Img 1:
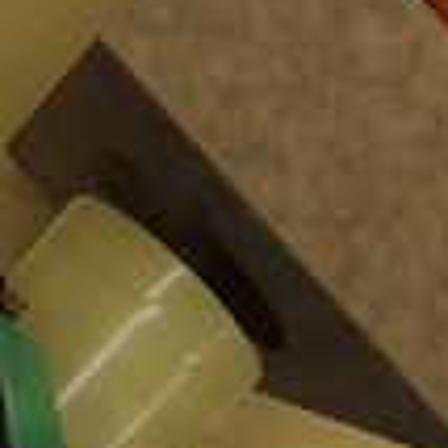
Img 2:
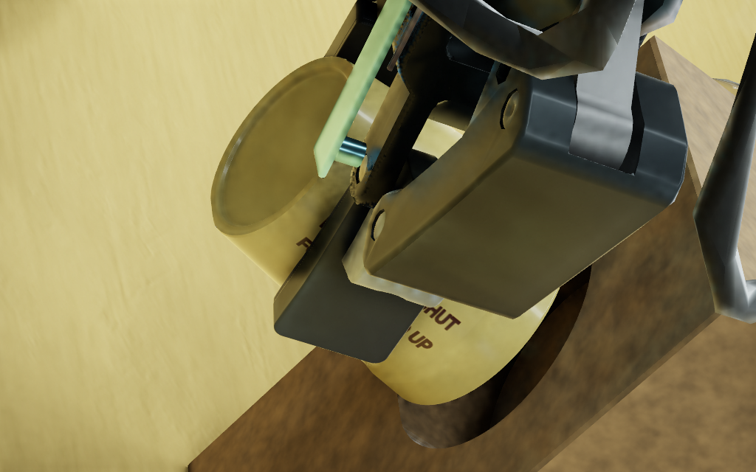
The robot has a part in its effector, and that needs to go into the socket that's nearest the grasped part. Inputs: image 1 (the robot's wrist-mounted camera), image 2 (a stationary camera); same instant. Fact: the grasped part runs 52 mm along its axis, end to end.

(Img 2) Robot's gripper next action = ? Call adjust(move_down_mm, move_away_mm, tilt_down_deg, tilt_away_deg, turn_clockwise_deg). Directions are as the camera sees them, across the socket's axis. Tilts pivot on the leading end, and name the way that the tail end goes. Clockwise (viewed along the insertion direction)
adjust(2.9, 3.6, 2, 3, 0)
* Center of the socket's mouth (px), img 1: (181, 249)
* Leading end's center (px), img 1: (163, 287)
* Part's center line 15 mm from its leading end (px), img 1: (105, 350)
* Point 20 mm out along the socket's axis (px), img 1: (104, 326)
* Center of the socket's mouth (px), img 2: (492, 324)
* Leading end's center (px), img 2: (478, 295)
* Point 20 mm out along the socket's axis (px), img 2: (414, 272)
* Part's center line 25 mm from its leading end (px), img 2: (383, 227)
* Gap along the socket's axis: 8.0 mm
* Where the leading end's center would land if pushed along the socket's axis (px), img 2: (509, 316)
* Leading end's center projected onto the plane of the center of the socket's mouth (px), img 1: (194, 256)

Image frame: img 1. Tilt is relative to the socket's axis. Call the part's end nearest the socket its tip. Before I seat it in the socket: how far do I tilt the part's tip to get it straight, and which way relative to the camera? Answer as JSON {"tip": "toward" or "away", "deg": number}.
{"tip": "toward", "deg": 3}

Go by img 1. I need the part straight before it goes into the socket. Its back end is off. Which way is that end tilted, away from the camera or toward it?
Toward the camera.

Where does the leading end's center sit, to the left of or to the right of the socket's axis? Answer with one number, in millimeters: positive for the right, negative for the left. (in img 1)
2.6
